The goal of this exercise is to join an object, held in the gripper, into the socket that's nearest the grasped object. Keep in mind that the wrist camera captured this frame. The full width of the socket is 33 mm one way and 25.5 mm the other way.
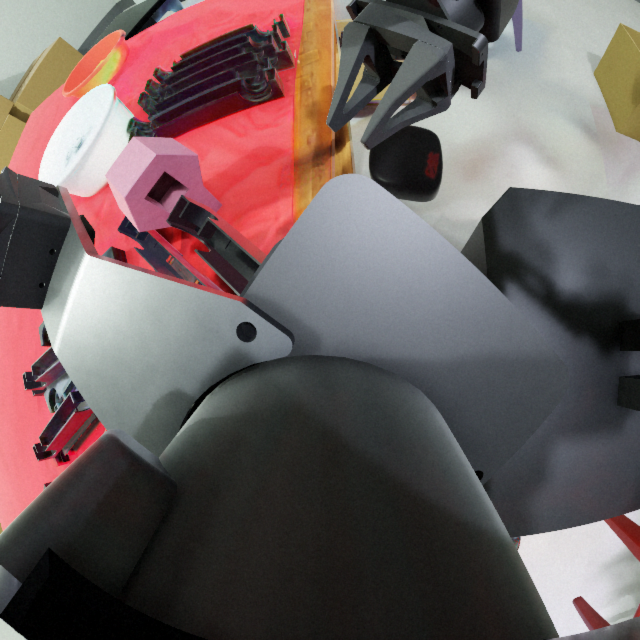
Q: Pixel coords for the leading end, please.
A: (188, 213)

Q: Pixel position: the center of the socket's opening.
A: (167, 193)

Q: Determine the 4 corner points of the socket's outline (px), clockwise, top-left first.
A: (164, 171), (189, 189), (170, 213), (144, 198)

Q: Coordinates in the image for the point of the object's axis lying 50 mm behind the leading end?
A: (226, 248)

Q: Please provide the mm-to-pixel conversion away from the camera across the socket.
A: 0.9

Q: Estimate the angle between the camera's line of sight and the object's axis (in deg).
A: 41°

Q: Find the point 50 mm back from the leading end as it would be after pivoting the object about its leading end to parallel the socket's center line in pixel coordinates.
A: (229, 251)

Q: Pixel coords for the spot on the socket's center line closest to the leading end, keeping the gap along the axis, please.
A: (190, 214)

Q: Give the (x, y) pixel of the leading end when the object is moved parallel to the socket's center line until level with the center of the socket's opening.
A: (165, 192)

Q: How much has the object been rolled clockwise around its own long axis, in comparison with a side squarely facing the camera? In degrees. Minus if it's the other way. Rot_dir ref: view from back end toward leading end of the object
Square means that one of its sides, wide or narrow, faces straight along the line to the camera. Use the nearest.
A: -15

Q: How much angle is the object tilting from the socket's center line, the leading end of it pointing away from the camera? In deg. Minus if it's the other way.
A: 5

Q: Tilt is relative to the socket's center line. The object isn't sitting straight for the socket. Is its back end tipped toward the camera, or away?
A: Toward

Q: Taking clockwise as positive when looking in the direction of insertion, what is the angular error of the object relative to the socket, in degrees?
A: -8°

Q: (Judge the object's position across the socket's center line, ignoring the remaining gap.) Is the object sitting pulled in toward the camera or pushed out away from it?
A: Pulled in toward the camera, 2 mm.

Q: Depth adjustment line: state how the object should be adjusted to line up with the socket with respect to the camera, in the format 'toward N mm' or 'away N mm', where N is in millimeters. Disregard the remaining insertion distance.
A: away 2 mm
